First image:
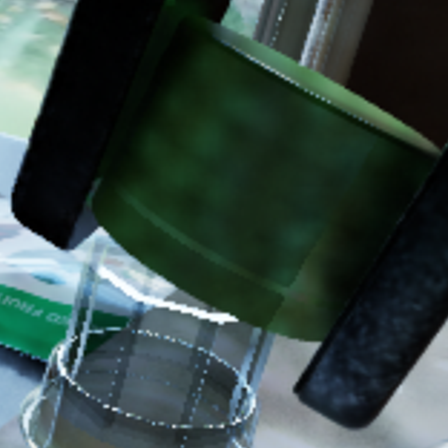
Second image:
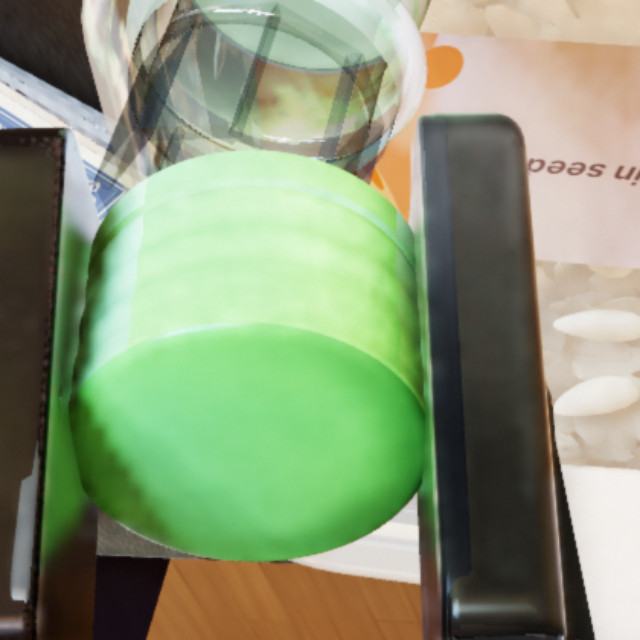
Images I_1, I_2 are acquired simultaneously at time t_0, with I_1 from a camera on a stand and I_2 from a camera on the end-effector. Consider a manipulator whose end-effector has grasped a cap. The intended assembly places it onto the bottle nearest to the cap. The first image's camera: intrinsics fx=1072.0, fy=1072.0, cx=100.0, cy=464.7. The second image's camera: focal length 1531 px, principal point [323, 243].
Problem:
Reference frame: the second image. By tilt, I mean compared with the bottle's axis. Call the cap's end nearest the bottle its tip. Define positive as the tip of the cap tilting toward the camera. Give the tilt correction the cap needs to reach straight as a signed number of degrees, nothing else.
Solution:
10
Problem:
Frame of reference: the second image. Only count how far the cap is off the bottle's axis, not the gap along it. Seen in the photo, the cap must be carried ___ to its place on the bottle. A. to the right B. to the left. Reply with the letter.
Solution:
B
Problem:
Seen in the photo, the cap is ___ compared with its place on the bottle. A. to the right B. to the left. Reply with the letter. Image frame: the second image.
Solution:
A
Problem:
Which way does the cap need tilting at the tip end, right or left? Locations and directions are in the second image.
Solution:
Right
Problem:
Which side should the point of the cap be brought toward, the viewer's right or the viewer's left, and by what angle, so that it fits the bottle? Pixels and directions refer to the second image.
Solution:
The viewer's right, 9°
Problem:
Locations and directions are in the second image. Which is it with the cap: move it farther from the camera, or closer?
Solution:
Move it closer to the camera, 2 mm.
